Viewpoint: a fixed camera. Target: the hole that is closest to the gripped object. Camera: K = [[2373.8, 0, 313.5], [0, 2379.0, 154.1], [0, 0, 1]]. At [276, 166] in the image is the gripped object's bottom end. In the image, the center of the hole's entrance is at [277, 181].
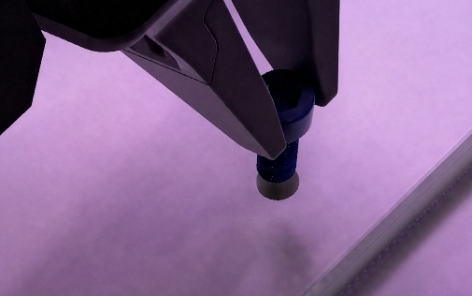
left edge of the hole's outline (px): [256, 182]
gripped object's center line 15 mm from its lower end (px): [280, 130]
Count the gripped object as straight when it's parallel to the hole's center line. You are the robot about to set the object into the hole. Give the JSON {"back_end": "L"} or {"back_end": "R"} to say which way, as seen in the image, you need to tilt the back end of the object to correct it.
{"back_end": "L"}
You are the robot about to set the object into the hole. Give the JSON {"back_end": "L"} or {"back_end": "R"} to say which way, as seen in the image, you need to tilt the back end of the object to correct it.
{"back_end": "L"}
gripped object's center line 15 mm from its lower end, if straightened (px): [275, 126]
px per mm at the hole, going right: 4.7
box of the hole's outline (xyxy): [256, 163, 298, 199]
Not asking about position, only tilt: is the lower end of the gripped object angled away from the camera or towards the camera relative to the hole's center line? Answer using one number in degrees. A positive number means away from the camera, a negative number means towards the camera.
4
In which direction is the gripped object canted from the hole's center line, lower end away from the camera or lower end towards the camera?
away
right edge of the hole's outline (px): [299, 180]
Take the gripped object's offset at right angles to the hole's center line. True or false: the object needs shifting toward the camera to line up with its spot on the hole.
False
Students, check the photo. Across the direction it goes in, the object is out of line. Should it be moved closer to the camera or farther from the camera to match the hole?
Farther
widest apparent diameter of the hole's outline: 43 px
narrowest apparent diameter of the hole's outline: 36 px
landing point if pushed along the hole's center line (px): [276, 193]
